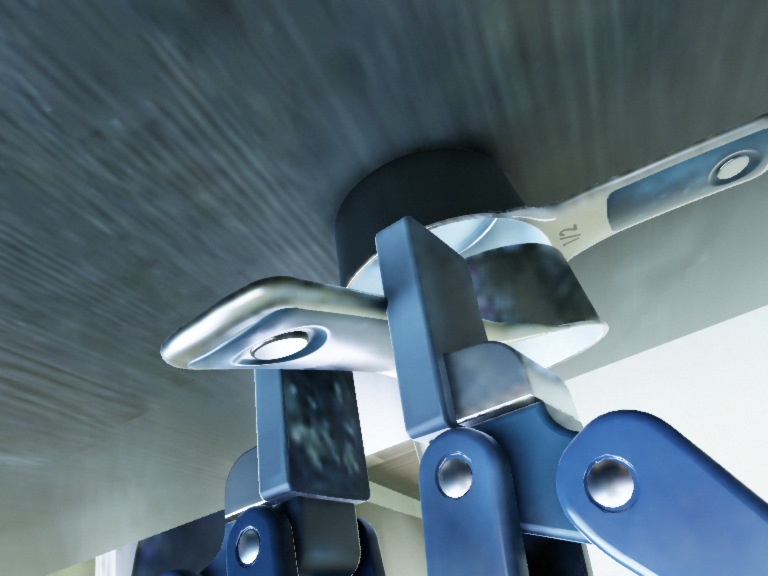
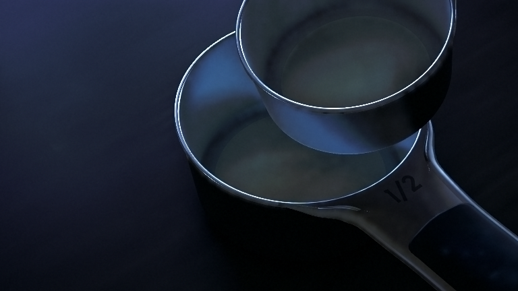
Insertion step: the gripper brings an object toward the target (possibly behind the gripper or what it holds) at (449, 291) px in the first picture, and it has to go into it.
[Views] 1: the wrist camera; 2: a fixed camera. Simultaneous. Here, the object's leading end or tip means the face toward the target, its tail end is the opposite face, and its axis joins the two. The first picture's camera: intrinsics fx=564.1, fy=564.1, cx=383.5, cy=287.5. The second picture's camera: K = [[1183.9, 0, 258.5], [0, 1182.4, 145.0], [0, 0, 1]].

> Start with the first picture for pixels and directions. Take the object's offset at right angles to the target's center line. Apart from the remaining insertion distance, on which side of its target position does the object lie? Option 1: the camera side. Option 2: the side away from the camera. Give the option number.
1

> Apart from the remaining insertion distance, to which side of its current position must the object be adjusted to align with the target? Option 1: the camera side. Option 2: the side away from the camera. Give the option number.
2

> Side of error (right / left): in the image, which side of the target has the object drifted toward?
Right

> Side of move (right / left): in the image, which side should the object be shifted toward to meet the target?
Left

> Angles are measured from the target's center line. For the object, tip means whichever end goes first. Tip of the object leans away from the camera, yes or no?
No

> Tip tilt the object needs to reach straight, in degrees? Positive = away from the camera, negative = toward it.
+11.2°
